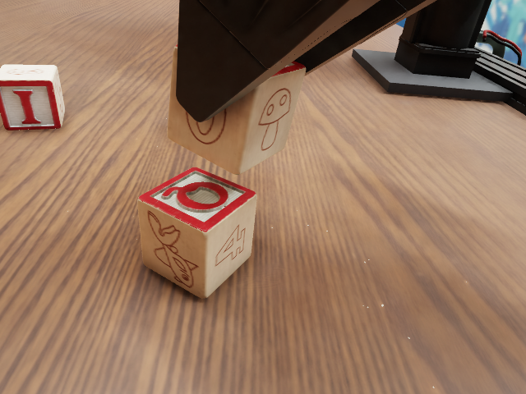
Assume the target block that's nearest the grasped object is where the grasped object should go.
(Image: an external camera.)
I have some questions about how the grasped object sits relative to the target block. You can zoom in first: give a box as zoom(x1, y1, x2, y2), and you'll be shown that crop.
zoom(80, 20, 330, 270)
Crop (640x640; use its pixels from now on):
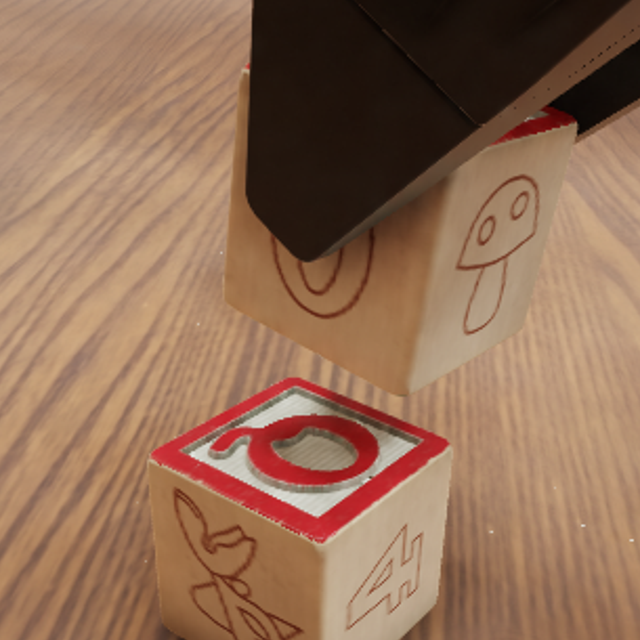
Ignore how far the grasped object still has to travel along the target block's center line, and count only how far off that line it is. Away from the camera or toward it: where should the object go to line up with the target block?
Toward it
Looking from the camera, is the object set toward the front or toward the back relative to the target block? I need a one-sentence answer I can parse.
It is set toward the back.
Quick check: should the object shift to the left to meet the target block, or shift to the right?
It should shift to the left.
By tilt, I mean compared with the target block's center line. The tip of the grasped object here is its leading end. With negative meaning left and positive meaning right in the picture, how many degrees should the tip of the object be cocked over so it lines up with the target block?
6°
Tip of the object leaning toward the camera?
No
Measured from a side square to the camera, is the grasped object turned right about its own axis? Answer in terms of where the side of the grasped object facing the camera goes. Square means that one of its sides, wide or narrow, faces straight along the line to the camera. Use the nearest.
No
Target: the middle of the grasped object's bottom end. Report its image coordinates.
(378,316)
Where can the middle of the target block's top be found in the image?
(305,447)
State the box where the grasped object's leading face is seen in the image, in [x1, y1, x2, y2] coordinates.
[216, 249, 526, 403]
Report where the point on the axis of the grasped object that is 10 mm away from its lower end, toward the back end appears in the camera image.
(390,248)
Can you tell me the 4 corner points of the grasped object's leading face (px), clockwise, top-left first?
(216,301), (359,249), (526,330), (402,403)
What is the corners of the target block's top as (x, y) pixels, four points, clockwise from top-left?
(139,454), (292,371), (459,441), (322,545)
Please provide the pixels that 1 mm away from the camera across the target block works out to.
4.0
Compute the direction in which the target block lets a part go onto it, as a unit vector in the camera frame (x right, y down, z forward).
[-0.10, 0.84, 0.54]
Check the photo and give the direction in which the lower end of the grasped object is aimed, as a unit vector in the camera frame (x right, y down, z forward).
[-0.21, 0.81, 0.55]
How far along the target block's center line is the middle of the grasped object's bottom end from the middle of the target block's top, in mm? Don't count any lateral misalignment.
15.9 mm
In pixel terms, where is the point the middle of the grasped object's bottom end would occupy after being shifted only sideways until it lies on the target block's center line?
(306,341)
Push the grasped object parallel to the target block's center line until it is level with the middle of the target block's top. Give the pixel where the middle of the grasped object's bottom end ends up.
(373,417)
